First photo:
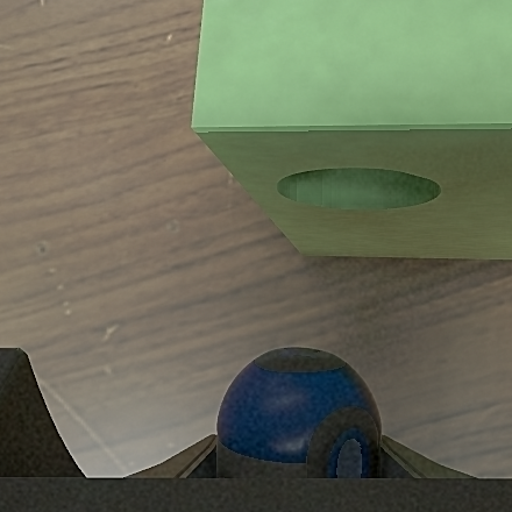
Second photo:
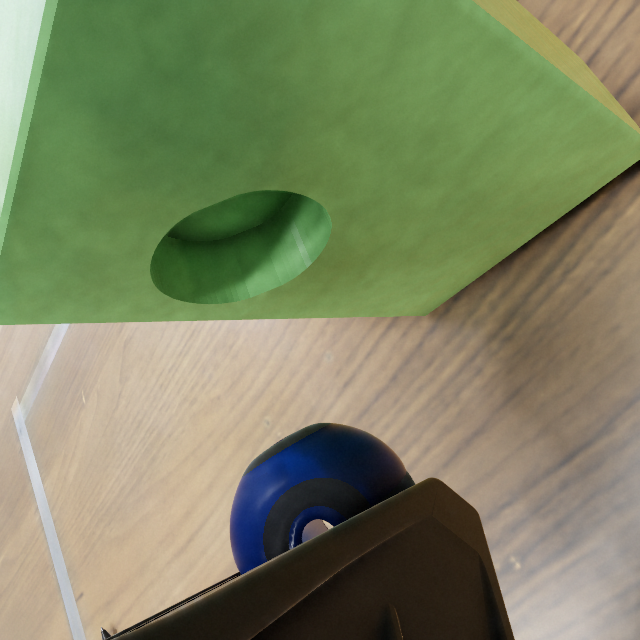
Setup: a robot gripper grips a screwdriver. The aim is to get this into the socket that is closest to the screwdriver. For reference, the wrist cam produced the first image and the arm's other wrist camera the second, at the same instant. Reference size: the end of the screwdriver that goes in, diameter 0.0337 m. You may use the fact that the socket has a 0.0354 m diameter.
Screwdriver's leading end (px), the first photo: (300, 351)
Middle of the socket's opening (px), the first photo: (357, 191)
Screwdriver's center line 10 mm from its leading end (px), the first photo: (299, 401)
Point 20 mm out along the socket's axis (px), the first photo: (356, 284)
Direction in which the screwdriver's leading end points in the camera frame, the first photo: [0.03, -1.00, 0.09]
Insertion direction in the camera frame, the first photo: [0.05, -0.94, 0.33]
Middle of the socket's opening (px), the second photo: (245, 255)
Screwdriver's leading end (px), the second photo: (281, 439)
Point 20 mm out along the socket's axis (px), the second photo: (278, 346)
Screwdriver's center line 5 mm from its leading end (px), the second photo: (294, 463)
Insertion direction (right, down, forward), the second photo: [-0.35, -0.86, 0.37]
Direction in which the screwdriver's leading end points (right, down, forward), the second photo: [-0.51, -0.84, 0.18]
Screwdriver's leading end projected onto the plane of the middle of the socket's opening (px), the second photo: (229, 288)
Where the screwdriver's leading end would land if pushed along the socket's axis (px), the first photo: (306, 193)
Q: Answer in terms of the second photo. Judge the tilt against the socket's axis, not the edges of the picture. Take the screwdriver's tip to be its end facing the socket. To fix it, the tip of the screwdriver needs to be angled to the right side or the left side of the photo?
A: It needs to be angled to the right side.
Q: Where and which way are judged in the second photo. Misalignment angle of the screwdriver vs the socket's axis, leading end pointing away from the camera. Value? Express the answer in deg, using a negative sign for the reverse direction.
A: -10
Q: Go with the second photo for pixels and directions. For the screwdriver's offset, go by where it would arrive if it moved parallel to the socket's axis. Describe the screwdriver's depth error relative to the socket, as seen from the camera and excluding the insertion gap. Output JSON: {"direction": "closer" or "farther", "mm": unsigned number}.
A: {"direction": "farther", "mm": 10.5}
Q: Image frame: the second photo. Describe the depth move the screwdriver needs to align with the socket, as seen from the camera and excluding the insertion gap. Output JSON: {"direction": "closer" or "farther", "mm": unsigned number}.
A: {"direction": "closer", "mm": 10.5}
